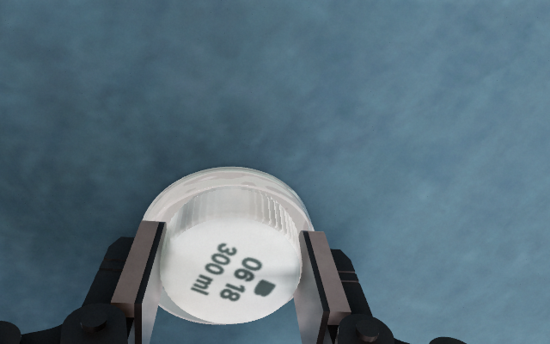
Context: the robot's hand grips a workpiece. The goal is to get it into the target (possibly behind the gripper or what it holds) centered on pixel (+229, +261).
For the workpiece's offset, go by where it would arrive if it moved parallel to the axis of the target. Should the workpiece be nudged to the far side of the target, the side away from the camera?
Yes

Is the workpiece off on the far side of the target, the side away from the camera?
No

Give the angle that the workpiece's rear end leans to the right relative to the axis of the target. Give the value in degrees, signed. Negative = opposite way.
-4.9

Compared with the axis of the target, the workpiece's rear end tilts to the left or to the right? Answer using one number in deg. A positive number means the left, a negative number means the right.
4.9

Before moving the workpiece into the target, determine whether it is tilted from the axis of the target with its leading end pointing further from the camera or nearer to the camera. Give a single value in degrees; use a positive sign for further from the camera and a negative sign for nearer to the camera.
1.5

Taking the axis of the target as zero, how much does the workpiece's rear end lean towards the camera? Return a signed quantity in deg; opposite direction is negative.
1.5

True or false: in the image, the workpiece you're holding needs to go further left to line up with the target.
True

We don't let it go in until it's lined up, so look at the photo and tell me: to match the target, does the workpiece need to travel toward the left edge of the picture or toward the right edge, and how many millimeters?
Toward the left edge, 1.8 mm

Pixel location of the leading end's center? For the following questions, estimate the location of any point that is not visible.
(232, 238)

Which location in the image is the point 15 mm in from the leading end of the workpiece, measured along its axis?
(231, 270)

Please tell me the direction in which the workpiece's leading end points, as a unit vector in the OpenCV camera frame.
[-0.07, -0.49, 0.87]

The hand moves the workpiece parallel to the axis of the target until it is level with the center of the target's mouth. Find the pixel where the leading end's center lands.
(231, 233)

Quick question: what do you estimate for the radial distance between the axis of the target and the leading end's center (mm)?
11.5 mm
